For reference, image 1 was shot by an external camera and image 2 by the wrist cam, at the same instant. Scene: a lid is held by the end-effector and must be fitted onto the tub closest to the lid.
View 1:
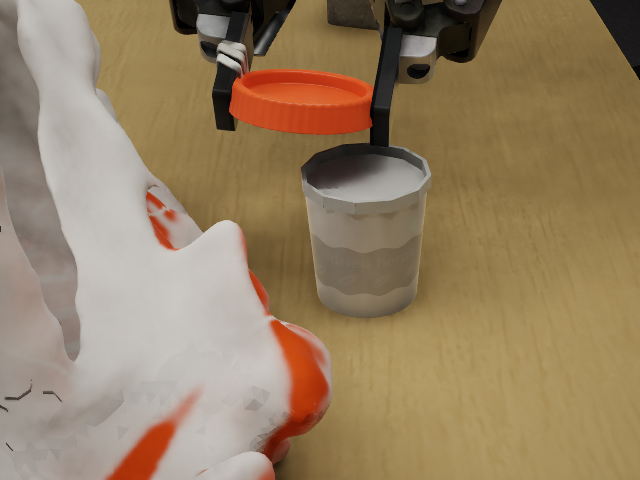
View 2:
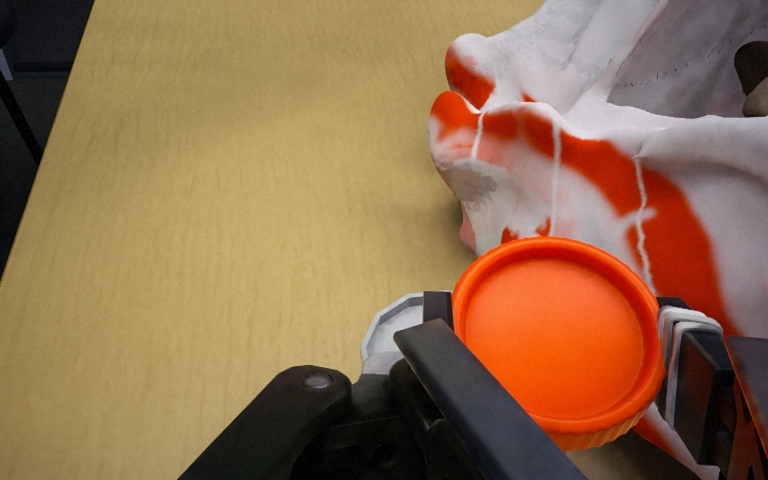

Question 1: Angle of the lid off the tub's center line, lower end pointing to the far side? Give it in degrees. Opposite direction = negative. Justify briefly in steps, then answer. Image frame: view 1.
Lower end at (302, 114)
10 mm back along its center line: (305, 86)
If it were straight, that would be at (301, 87)
The difference has a component of 2.1 px to the far side
At about 1.18 px/mm, that's 2.1 / 1.18 = 1.8 mm
Its back end leans asin(1.8 / 10) = 10° that way, so its lower end points to the near side
So: -10
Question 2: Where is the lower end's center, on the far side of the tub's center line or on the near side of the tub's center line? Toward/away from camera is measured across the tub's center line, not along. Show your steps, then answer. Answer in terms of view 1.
View 1: lower end at (302, 114), tub at (365, 171)
View 2: lower end at (549, 344), tub at (446, 354)
Let g be the gap along the axis, d the offset away from view 1's camera, and s the offset to the right in view 1
s ≈ -21.1 mm
In view 1 it looks 20.1 mm out along the axis: 0.89 g + 0.46 d + 0.01 s = 20.1
In view 2 it looks 7.9 mm out along the axis: 0.6 g - 0.76 d - 0.27 s = 7.9
Solving: g = 17.3 mm, d = 10.7 mm
So: far side
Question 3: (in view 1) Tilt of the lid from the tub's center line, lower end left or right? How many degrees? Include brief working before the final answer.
Lower end at (302, 114)
10 mm back along its center line: (305, 86)
If it were straight, that would be at (301, 87)
The difference has a component of 3.2 px right
At about 2.91 px/mm, that's 3.2 / 2.91 = 1.1 mm
Its back end leans asin(1.1 / 10) = 6° that way, so its lower end points left
So: left, 6 degrees
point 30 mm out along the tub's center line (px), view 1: (364, 91)
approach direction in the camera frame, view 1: [0.03, 0.86, 0.51]
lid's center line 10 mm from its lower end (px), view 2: (556, 325)
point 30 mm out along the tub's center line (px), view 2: (462, 279)
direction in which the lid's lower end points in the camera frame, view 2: [0.03, 0.56, 0.83]
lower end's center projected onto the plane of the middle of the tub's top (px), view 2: (533, 385)
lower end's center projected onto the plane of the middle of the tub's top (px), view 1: (304, 158)
